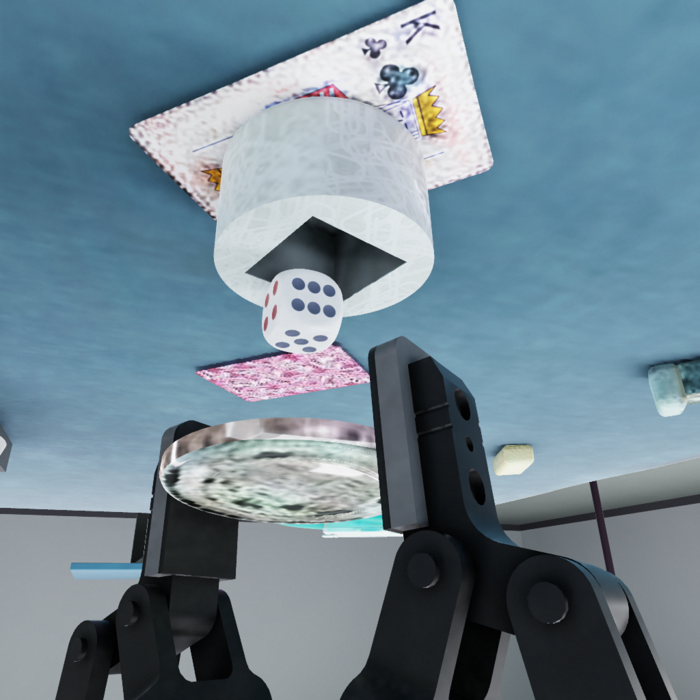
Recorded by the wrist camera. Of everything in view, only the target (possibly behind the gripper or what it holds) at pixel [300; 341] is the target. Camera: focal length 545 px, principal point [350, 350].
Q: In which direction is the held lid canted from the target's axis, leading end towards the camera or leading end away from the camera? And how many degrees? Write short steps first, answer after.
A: If it were straight, the held lid would be seen about 79° from end-on
It's seen about 70° from end-on
Its tail end leans 79 - 70 = 9° towards the camera, so its leading end points away from the camera
Answer: away, 9°
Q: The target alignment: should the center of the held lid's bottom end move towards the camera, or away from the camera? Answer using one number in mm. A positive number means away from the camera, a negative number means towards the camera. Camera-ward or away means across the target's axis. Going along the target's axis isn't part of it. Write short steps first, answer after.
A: Leading end at [297, 473], target at [300, 341]
Gap along the axis ≈ 35.1 mm
Pushed straight on, it lands at [300, 335]
Its miss has a component of 6.6 px towards the camera
Scale that way ≈ 1.66 px/mm
Offset = 6.6 / 1.66 = 4.0 mm
Answer: 4.0
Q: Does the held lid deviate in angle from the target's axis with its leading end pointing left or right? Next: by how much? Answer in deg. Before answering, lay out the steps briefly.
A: Leading end at [297, 473]
10 mm back along its center line: [296, 517]
If it were straight, that would be at [296, 519]
The difference has a component of 0.8 px left
At about 4.57 px/mm, that's 0.8 / 4.57 = 0.2 mm
Its tail end leans asin(0.2 / 10) = 1° that way, so its leading end points right
Answer: right, 1°
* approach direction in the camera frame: [-0.02, -0.91, 0.41]
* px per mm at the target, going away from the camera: 1.6
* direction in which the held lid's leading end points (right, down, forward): [-0.01, -0.84, 0.53]
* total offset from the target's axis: 4.0 mm
